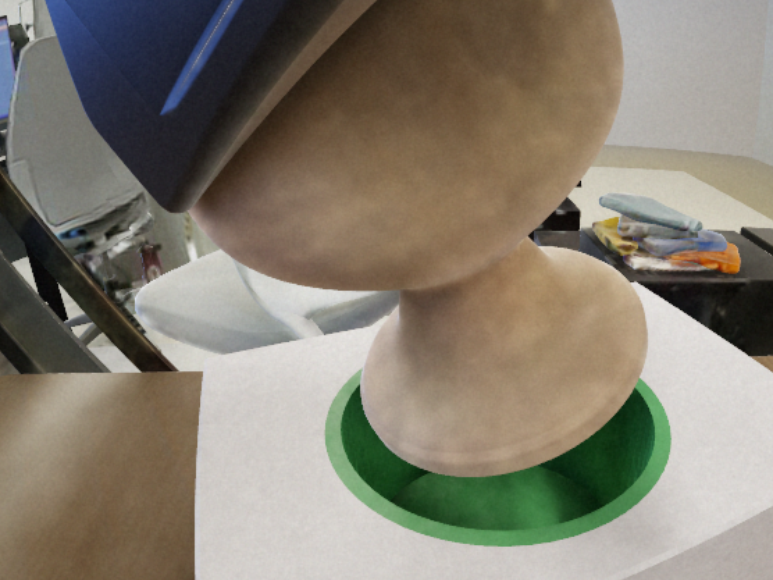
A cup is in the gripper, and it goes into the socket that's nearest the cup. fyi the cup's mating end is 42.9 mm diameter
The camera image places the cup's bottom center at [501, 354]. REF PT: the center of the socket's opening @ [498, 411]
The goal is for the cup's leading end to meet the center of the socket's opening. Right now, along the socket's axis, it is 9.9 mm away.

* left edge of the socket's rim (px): [343, 406]
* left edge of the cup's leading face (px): [371, 383]
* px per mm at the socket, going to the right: 6.7
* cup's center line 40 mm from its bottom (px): [387, 82]

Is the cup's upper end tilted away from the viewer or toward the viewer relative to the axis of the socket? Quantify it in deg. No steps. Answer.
toward, 12.6°
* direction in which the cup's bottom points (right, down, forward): [0.30, 0.71, 0.64]
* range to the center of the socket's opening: 8.3 cm

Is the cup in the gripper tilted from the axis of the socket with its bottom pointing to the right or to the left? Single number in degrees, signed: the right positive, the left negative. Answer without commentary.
18.3

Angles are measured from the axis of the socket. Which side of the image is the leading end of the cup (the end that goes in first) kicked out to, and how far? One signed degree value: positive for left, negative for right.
-18.3°
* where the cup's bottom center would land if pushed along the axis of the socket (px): [500, 412]
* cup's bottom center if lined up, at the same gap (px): [499, 354]
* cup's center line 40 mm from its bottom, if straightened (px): [508, 55]
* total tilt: 22.1°
